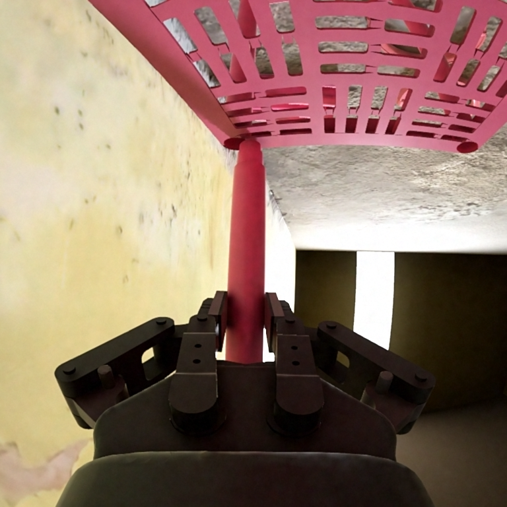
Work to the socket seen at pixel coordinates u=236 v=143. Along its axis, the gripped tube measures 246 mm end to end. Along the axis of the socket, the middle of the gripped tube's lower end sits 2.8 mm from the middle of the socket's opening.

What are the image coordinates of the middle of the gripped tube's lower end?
x=250, y=146

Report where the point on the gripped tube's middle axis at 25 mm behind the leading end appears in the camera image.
x=249, y=170

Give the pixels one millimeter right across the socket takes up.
1.2

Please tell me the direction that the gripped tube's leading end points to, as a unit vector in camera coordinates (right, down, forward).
[0.02, -0.96, 0.29]

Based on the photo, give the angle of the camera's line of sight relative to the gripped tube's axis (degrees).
49

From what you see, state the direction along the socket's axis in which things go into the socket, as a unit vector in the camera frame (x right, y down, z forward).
[0.04, -1.00, 0.07]

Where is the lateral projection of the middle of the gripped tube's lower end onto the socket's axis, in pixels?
x=236, y=146

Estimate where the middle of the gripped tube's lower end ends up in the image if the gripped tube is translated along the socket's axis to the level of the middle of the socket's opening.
x=250, y=143

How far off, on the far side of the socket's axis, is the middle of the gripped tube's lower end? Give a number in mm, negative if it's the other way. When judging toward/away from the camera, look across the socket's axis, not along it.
-0.9

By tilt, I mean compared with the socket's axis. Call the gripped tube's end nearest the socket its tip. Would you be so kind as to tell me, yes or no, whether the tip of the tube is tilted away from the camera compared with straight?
Yes

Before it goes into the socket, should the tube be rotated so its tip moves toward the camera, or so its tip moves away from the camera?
It should be rotated so its tip moves toward the camera.

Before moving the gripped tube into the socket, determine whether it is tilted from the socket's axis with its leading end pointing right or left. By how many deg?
0°
